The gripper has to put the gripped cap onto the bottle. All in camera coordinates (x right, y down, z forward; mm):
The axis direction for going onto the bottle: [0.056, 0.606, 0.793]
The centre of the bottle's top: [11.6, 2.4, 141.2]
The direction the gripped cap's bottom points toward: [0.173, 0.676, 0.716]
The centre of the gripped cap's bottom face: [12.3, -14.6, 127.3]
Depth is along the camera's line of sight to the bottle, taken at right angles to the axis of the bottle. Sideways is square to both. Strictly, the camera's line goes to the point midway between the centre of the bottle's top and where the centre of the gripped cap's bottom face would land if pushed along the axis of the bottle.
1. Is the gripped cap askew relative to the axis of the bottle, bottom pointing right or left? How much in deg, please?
right, 7.2°
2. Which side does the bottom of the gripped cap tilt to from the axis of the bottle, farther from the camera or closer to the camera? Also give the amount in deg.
closer, 5.4°
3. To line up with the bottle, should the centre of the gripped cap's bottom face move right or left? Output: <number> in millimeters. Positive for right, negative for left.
-2
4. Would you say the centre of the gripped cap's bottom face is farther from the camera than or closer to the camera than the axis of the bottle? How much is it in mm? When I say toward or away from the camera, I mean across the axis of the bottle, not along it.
farther, 5 mm
